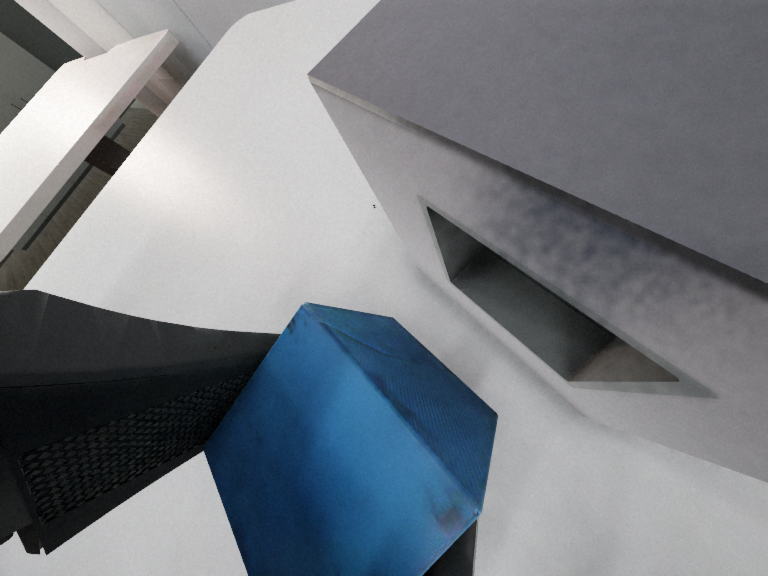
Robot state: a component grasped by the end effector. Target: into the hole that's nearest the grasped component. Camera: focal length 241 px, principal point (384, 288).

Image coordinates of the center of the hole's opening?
(506, 306)
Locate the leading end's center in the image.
(415, 366)
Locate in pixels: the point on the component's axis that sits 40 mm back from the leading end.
(335, 465)
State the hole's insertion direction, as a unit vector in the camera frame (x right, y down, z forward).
[0.72, -0.70, -0.02]
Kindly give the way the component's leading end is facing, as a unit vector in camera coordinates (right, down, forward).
[0.59, -0.80, -0.15]
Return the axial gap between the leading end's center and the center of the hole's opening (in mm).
29.7 mm
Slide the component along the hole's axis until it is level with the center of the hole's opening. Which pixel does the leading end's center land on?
(494, 291)
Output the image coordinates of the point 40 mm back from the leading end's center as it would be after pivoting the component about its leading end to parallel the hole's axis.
(313, 463)
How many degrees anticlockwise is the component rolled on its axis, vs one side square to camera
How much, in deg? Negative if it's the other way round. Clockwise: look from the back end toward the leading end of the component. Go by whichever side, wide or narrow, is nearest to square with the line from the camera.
11.2
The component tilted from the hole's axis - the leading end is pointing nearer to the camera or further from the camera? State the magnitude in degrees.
Nearer, 9.9°
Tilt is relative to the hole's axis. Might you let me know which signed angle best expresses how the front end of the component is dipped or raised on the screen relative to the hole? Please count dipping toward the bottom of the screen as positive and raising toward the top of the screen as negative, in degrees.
-6.4°
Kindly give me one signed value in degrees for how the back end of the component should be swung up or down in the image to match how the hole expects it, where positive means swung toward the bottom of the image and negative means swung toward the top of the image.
-6.4°
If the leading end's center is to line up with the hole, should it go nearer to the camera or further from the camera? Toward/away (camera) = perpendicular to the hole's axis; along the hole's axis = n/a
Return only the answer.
Further
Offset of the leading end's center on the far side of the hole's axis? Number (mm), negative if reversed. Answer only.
-2.9
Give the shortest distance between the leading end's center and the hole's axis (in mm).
5.8 mm
